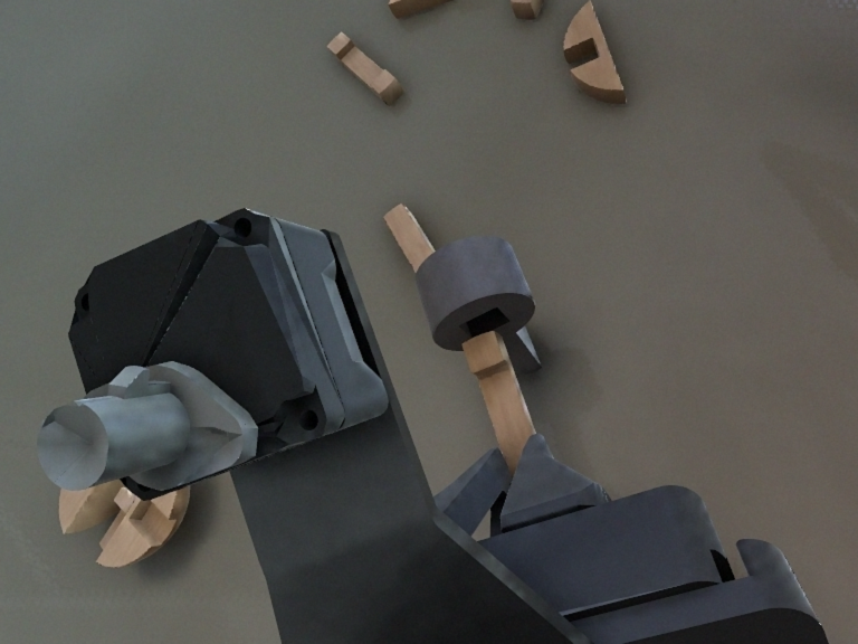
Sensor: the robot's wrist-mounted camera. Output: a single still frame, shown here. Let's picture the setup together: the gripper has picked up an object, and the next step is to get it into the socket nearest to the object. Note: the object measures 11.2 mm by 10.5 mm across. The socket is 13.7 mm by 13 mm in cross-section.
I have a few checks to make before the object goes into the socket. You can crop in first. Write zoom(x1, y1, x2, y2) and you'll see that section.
zoom(360, 280, 570, 490)
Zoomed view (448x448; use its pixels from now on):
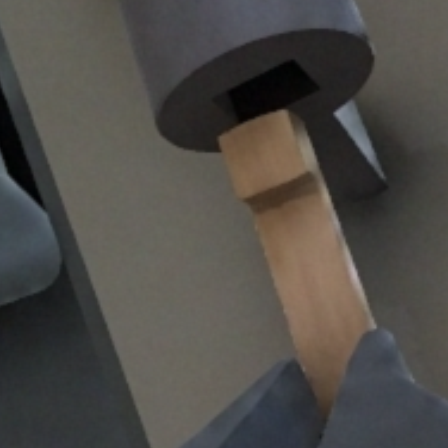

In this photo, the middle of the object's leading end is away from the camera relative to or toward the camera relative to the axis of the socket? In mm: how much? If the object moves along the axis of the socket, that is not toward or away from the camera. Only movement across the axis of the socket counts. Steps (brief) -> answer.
Leading end at (258, 122), socket at (266, 94)
Gap along the axis ≈ 2.0 mm
Pushed straight in, it lands at (254, 110)
Its miss has a component of 11.5 px away from the camera
Scale that way ≈ 2.97 px/mm
Offset = 11.5 / 2.97 = 3.9 mm
Answer: Away, 3.9 mm

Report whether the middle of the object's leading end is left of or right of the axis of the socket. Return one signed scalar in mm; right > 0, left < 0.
-2.6

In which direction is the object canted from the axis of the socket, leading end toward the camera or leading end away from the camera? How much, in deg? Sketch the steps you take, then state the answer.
If it were straight, the object would be seen about 64° from end-on
It's seen about 72° from end-on
Its tail end leans 72 - 64 = 8° away from the camera, so its leading end points toward the camera
Answer: Toward, 8°

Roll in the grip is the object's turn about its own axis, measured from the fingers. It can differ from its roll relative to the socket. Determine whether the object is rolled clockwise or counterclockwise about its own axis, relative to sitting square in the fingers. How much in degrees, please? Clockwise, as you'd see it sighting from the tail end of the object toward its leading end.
0°

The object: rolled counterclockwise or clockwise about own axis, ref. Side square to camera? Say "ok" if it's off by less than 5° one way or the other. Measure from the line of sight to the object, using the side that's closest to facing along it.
Counterclockwise
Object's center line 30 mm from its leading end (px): (323, 310)
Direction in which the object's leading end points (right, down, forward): [-0.28, -0.89, 0.36]
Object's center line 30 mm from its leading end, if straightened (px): (324, 303)
